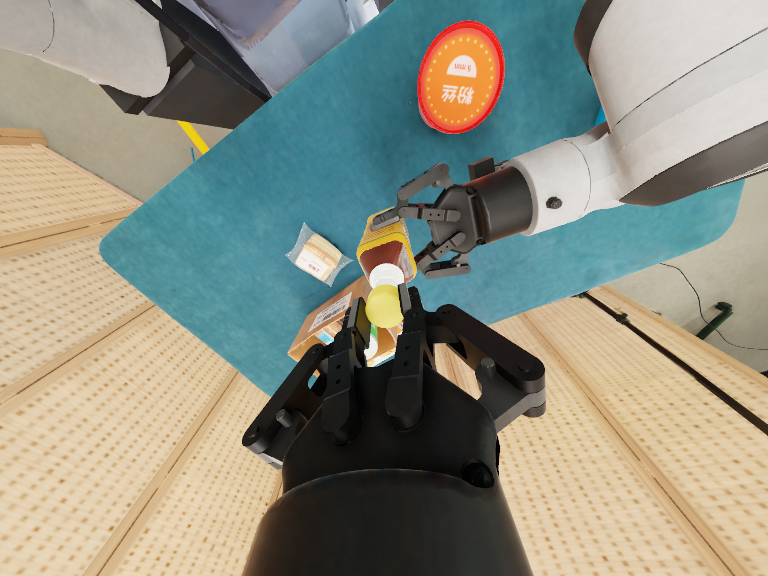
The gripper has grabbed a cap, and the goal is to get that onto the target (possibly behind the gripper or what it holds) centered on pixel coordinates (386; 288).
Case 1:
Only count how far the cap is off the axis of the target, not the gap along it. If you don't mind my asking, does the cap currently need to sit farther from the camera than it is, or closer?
closer

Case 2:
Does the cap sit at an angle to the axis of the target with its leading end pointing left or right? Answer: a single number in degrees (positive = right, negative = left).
3

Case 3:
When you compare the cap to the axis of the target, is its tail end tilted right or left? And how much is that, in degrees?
left, 3°
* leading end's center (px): (386, 301)
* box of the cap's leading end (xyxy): [367, 284, 405, 318]
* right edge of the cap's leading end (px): (405, 302)
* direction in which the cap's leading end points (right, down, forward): [0.07, -0.37, 0.93]
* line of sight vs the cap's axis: 25°
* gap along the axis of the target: 17 mm
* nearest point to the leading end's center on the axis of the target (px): (386, 299)
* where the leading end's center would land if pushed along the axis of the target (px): (386, 290)
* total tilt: 9°
